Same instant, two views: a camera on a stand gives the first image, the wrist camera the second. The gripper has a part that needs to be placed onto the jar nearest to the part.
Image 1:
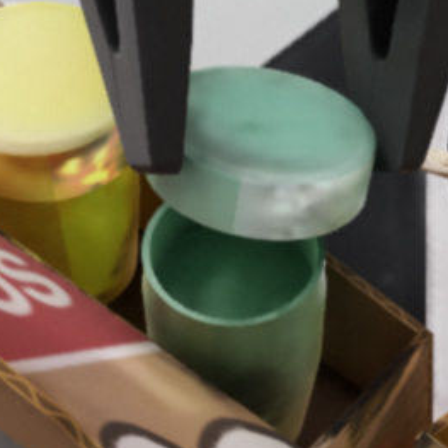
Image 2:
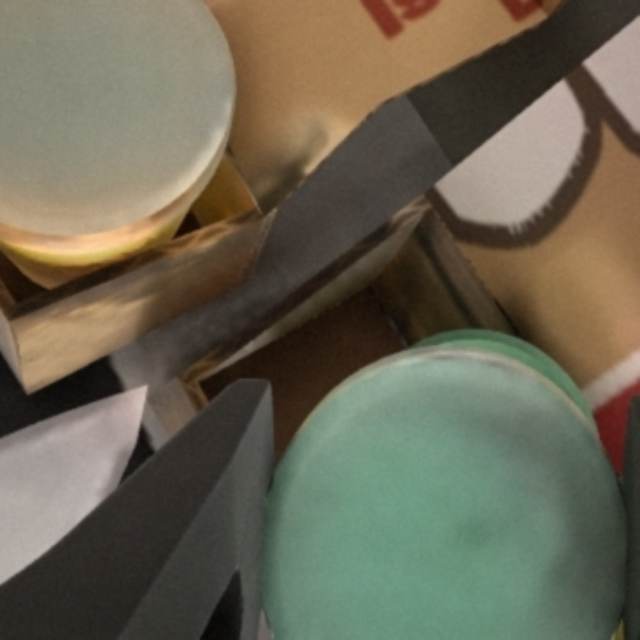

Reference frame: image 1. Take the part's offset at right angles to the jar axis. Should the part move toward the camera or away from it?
toward
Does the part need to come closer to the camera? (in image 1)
Yes.
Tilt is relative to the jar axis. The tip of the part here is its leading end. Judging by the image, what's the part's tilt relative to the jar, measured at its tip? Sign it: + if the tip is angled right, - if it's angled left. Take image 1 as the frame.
-8°
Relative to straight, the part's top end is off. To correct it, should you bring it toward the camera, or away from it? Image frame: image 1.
toward
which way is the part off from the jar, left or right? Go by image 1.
right
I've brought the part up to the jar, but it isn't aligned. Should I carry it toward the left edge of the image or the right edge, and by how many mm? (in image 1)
The left edge, 3.1 mm
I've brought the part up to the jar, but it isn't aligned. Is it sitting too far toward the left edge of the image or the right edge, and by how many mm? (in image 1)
The right edge, 3.1 mm
